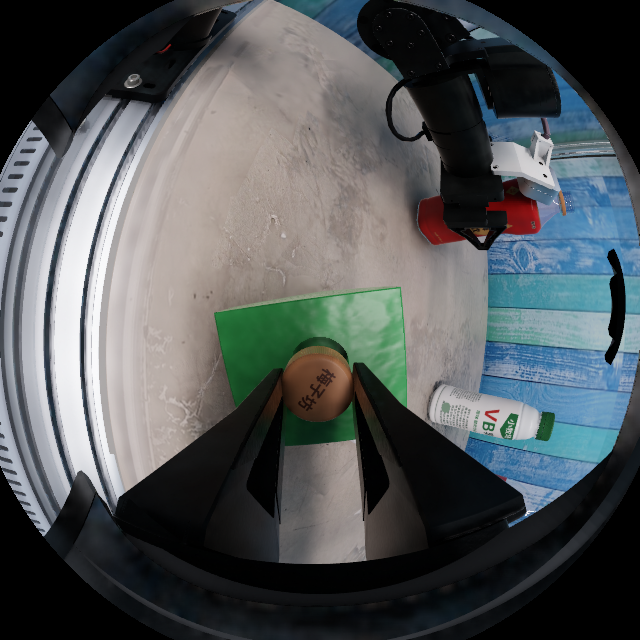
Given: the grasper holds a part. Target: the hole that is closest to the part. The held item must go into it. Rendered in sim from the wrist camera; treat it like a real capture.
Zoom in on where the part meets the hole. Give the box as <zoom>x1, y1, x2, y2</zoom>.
<zoom>260, 290, 380, 410</zoom>
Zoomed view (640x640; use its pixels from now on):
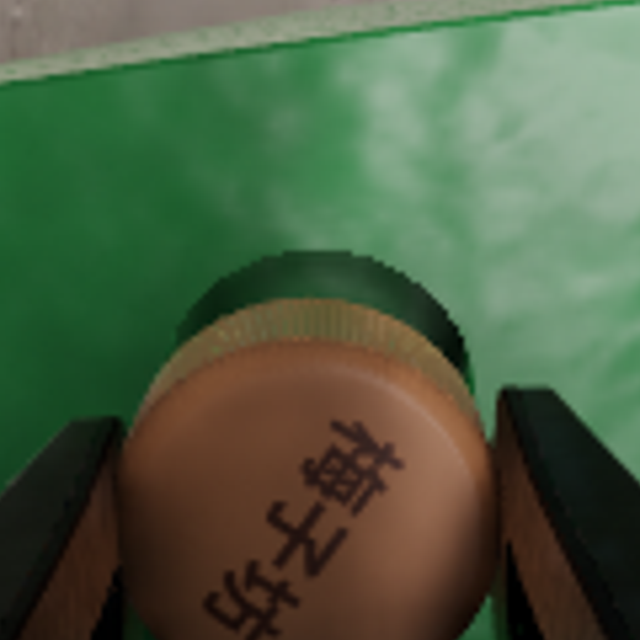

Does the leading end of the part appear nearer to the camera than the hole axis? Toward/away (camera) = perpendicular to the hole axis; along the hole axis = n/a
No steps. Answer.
Yes

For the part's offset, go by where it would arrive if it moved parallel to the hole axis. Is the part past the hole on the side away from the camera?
No

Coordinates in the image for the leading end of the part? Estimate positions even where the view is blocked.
(308, 472)

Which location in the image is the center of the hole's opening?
(317, 403)

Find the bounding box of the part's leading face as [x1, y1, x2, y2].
[130, 296, 487, 632]

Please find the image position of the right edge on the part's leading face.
(487, 479)

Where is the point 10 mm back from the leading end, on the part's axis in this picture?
(306, 513)

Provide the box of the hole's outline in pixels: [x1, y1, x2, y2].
[160, 250, 474, 545]

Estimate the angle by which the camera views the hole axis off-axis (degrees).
19.5

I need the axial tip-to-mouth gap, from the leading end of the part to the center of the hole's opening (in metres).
0.0238

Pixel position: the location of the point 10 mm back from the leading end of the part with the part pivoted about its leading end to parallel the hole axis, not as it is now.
(306, 521)

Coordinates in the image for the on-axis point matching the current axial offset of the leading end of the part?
(312, 496)

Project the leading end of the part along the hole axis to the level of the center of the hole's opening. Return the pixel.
(314, 382)
